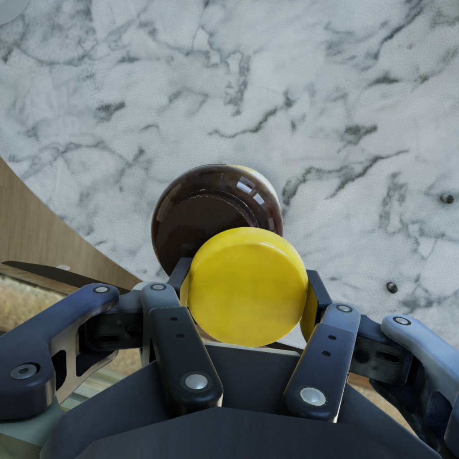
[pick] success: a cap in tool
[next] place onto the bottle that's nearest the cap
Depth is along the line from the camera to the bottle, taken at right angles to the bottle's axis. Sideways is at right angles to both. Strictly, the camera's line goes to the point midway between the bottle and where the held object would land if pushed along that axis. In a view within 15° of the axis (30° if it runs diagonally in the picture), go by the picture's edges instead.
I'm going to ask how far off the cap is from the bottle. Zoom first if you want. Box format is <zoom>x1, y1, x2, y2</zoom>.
<zoom>90, 170, 370, 450</zoom>
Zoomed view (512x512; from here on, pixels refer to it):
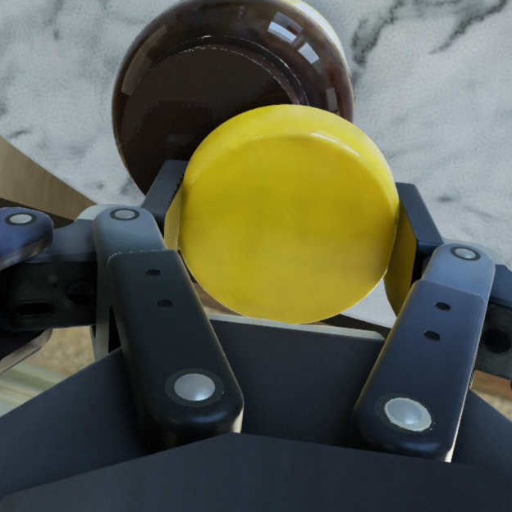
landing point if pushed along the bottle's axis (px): (288, 199)
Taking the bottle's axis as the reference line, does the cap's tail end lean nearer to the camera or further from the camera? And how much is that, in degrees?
further, 7.7°
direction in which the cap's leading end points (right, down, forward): [0.06, -0.33, 0.94]
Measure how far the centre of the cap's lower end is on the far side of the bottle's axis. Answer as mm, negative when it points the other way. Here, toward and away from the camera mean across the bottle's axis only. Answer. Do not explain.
5.7
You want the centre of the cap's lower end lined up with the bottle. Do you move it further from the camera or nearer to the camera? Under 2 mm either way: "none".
nearer
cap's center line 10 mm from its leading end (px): (286, 224)
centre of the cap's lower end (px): (287, 205)
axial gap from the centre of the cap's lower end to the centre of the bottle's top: 5.1 mm
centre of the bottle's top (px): (209, 139)
